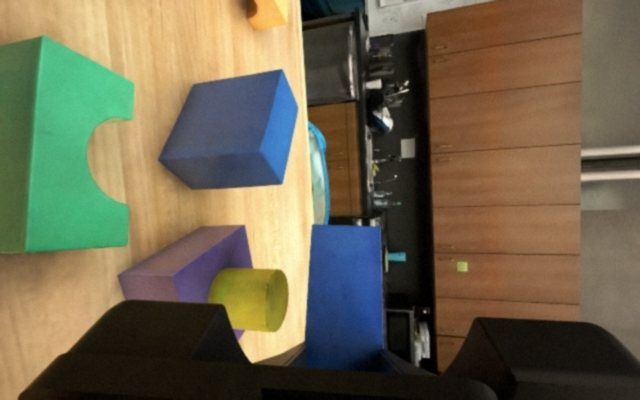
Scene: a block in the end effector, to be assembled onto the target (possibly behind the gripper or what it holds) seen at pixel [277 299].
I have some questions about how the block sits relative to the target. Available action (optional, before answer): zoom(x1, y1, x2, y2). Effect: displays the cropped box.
zoom(170, 140, 430, 400)
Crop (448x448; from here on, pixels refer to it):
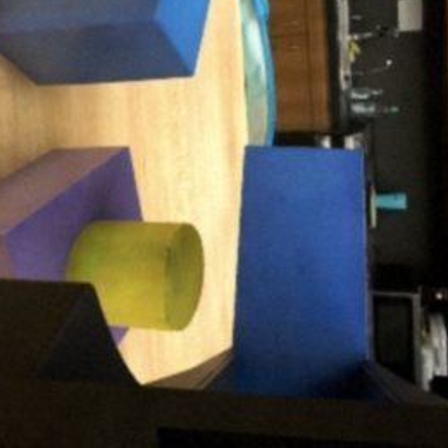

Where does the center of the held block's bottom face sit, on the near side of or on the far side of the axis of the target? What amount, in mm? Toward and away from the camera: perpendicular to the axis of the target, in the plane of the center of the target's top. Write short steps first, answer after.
Leading end at [247, 278], target at [185, 275]
Gap along the axis ≈ 25.3 mm
Pushed straight on, it lands at [180, 274]
Its miss has a component of 5.0 px to the near side
Scale that way ≈ 1.11 px/mm
Offset = 5.0 / 1.11 = 4.5 mm
So: Near side, 4.5 mm

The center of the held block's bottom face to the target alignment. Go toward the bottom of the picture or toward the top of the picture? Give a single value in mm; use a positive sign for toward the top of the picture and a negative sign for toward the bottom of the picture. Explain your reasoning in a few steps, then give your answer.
Leading end at [247, 278], target at [185, 275]
Gap along the axis ≈ 25.3 mm
Pushed straight on, it lands at [180, 274]
Its miss has a component of 0.8 px toward the top of the picture
Scale that way ≈ 2.87 px/mm
Offset = 0.8 / 2.87 = 0.3 mm
So: -0.3

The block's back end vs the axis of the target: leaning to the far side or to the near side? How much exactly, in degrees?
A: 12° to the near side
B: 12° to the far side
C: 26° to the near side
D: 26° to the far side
B

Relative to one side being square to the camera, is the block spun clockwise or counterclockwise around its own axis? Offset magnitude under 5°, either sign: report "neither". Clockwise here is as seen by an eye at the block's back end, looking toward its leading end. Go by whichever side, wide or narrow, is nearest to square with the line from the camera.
neither

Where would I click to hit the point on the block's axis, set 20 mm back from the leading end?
[304, 280]

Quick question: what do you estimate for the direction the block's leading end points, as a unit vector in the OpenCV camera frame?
[-1.00, -0.02, 0.08]

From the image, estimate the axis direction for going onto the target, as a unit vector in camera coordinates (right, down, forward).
[-0.96, 0.04, 0.28]

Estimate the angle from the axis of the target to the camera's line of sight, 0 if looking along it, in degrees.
66°
